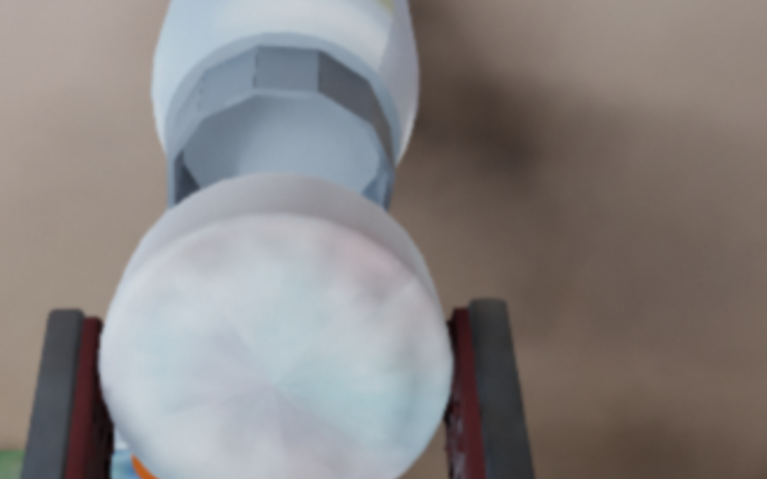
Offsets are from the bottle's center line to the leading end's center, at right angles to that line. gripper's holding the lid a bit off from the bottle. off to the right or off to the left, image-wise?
to the right

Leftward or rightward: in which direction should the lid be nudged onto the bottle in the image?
Leftward

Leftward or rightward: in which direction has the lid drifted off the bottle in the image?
Rightward

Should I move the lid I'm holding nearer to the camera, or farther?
I should move it farther.

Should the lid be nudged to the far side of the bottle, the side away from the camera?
Yes

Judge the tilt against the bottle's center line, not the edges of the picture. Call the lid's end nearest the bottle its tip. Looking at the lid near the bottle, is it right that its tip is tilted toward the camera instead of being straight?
No
